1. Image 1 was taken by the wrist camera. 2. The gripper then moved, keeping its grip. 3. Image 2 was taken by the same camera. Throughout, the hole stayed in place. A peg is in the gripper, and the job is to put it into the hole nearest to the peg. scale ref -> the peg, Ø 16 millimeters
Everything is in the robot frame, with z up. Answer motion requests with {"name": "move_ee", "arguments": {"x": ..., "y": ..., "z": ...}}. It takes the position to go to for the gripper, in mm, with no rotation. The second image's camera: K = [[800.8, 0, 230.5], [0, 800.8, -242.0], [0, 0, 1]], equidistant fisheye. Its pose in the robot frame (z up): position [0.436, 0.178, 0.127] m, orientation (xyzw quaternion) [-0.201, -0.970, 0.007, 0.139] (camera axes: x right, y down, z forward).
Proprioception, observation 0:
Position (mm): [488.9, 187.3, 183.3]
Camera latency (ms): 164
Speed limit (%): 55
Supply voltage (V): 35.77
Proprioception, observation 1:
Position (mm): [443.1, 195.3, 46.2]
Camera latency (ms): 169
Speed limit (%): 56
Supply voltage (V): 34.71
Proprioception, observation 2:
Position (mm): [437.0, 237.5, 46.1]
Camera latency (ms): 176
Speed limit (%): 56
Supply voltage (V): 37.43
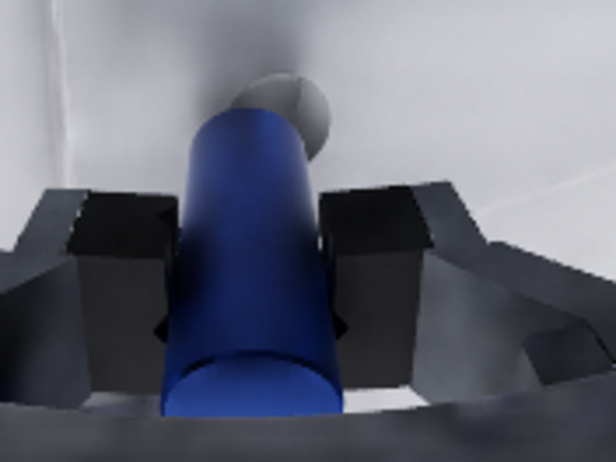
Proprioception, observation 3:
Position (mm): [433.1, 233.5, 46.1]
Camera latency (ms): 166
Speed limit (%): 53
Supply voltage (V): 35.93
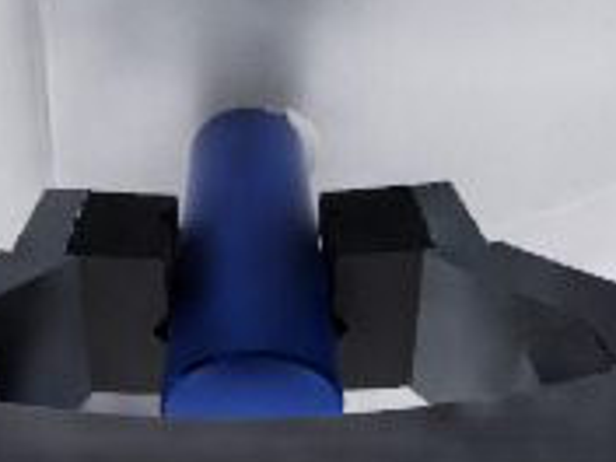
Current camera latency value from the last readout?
166 ms

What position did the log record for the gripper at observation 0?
[488.9, 187.3, 183.3]

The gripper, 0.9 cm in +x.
{"name": "move_ee", "arguments": {"x": 442.1, "y": 233.5, "z": 46.1}}
